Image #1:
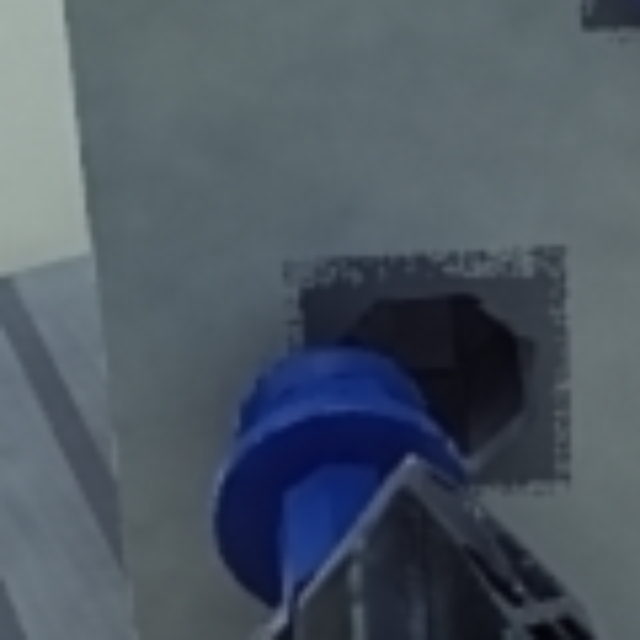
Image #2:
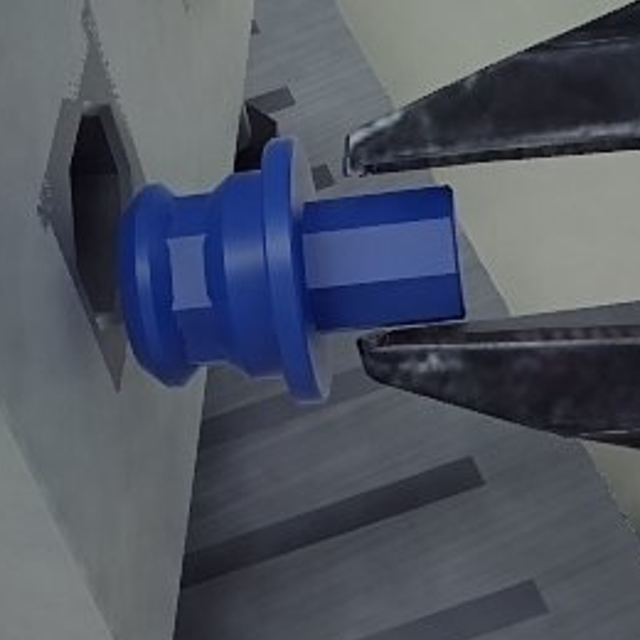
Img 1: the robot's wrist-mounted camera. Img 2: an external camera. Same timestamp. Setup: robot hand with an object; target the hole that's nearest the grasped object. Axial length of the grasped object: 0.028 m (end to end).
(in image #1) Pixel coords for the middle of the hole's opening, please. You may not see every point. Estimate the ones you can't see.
(431, 383)

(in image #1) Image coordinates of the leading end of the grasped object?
(329, 415)

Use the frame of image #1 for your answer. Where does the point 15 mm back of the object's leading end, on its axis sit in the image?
(342, 514)

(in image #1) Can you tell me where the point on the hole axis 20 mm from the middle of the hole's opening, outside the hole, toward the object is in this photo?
(442, 516)

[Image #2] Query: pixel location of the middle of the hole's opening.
(102, 213)

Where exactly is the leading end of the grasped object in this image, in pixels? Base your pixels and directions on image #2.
(138, 288)

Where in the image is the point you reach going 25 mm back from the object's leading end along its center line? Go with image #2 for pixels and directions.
(423, 256)

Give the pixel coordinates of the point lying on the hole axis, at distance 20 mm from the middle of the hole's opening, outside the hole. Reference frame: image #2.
(316, 200)

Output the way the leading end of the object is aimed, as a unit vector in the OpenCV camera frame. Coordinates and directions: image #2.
[-0.97, 0.10, 0.20]

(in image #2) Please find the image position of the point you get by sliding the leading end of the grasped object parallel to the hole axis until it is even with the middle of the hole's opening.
(85, 291)

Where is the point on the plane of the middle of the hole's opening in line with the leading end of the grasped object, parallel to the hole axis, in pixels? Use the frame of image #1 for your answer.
(329, 384)

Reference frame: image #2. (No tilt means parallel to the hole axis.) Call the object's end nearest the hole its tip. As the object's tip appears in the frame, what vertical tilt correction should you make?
Tip tilted up

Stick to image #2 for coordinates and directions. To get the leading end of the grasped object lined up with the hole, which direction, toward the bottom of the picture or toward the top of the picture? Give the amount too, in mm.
up, 6.9 mm

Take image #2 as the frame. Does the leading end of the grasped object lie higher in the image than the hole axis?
no

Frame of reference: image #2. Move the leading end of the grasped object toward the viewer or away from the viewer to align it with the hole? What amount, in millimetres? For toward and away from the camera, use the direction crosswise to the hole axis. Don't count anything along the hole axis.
away, 7.0 mm

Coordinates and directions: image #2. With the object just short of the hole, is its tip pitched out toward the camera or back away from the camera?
Out toward the camera

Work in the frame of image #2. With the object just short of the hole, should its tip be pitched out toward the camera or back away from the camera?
Back away from the camera

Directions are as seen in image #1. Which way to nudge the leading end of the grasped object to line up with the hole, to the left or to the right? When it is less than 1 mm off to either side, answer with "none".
right

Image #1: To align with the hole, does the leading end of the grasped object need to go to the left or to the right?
right
